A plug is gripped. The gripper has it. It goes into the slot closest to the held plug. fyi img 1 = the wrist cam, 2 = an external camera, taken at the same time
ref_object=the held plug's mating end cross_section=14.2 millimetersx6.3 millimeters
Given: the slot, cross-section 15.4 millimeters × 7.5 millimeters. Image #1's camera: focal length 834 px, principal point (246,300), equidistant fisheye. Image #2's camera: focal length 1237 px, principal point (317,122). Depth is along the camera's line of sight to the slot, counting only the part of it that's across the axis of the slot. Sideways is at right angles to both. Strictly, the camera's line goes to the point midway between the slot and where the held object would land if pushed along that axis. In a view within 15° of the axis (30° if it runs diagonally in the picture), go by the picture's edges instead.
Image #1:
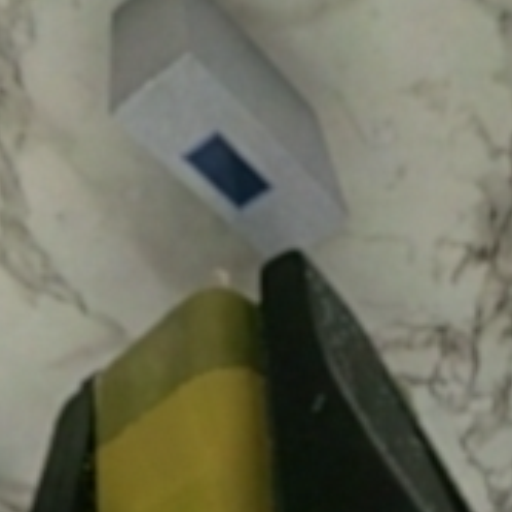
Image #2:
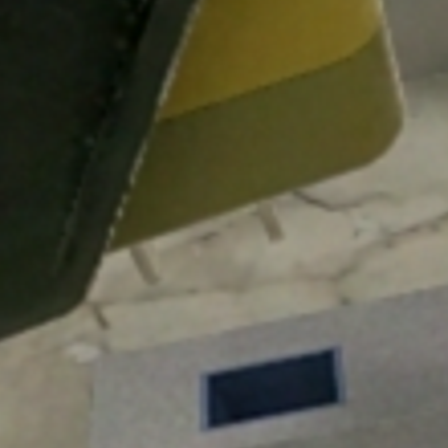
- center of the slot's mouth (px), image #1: (228,172)
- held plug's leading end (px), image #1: (244,293)
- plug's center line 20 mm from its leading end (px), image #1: (262,402)
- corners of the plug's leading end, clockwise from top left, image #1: (196,283), (220,263), (289,301), (265,320)
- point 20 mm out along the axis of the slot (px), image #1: (242,252)
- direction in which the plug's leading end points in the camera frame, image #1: [-0.12, -0.74, 0.66]
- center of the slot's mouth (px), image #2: (271,388)
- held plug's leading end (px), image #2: (214,250)
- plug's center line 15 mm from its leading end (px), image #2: (170,147)
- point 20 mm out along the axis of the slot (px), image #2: (221,282)
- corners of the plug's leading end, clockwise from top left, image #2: (142,254), (276,208), (287,246), (150,293)
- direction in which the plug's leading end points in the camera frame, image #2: [0.21, 0.70, 0.69]
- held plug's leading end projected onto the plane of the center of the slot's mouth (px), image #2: (282,397)
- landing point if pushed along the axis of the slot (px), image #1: (226,181)
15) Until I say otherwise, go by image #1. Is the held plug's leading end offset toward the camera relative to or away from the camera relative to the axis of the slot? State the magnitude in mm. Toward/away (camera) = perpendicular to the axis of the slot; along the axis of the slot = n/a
away, 1.8 mm
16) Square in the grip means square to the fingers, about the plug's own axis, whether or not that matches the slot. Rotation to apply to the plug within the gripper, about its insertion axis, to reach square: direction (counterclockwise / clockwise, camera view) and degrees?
clockwise, 9°
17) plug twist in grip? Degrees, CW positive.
-9°
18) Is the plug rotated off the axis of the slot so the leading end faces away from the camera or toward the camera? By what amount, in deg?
toward, 1°
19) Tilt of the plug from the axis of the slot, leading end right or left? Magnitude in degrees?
0°
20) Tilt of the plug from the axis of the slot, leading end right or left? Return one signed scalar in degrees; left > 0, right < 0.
0
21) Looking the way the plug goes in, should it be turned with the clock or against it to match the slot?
With it
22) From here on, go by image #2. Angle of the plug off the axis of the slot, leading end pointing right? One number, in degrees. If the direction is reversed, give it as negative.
-1
